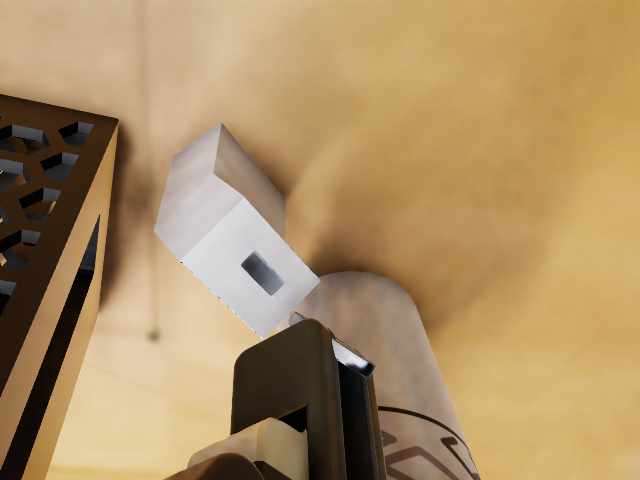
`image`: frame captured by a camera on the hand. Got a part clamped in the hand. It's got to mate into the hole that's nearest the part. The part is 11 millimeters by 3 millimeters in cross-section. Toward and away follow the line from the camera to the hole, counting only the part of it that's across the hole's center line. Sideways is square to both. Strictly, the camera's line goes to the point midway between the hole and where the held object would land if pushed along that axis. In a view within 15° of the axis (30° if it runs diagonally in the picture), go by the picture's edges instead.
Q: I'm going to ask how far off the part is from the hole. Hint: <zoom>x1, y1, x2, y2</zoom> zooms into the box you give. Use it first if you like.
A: <zoom>170, 200, 410, 440</zoom>
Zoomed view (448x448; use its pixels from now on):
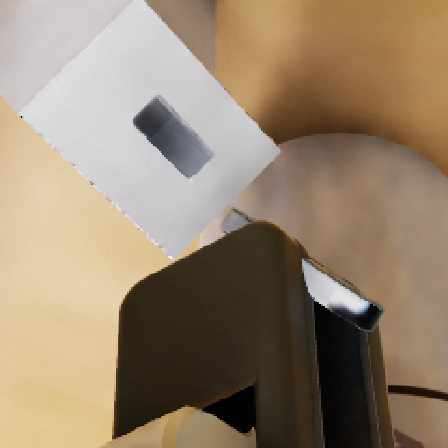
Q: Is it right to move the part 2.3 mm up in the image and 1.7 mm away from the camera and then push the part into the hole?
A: No. Swing the part's rear end 5 degrees down in the image and 3 degrees toward the camera, pivoting on its leading end. Turn it 11 degrees clockwise, as seen from its rear end. Then make that move, and slide it straight in.
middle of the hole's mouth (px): [174, 137]
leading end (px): [240, 225]
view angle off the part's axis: 40 degrees
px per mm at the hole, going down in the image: 7.5
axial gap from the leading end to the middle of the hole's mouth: 26.1 mm
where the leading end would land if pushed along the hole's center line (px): [154, 143]
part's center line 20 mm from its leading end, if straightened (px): [324, 305]
